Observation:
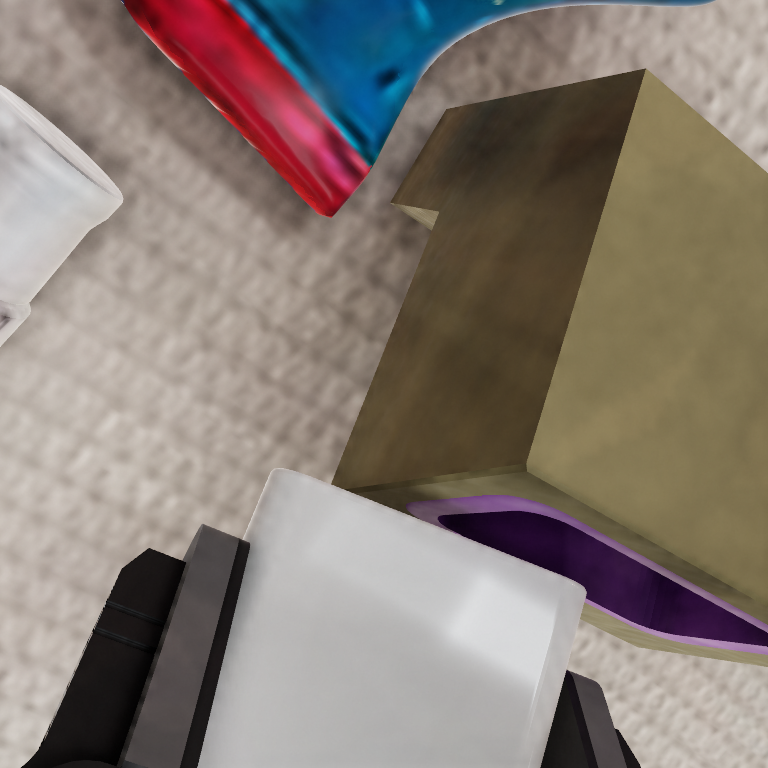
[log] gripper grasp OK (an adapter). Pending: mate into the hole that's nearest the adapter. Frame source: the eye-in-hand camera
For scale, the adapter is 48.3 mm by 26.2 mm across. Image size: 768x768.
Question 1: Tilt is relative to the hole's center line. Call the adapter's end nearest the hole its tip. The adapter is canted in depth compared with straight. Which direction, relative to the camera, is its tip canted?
Toward the camera
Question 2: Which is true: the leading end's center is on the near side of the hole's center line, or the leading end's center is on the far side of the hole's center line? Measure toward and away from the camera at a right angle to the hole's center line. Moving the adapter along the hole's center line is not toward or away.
Near side
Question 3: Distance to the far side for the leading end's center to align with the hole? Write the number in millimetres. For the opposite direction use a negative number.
3.7
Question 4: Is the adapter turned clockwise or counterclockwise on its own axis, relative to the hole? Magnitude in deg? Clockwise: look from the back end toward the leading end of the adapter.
18° counterclockwise
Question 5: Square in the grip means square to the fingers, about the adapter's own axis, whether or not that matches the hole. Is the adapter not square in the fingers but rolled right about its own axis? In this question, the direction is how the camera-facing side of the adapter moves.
No
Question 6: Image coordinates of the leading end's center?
(419, 534)
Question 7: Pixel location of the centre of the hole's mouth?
(606, 581)
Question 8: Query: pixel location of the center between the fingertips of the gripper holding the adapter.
(377, 669)
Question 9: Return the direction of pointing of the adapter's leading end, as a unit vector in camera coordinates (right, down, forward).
[0.34, -0.89, 0.31]
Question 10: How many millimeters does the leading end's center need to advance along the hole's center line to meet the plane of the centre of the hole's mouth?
3.0 mm
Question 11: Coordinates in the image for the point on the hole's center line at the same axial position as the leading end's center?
(601, 601)
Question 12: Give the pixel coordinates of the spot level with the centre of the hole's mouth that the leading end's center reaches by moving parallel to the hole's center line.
(425, 515)
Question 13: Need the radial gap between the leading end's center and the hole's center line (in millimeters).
28.7
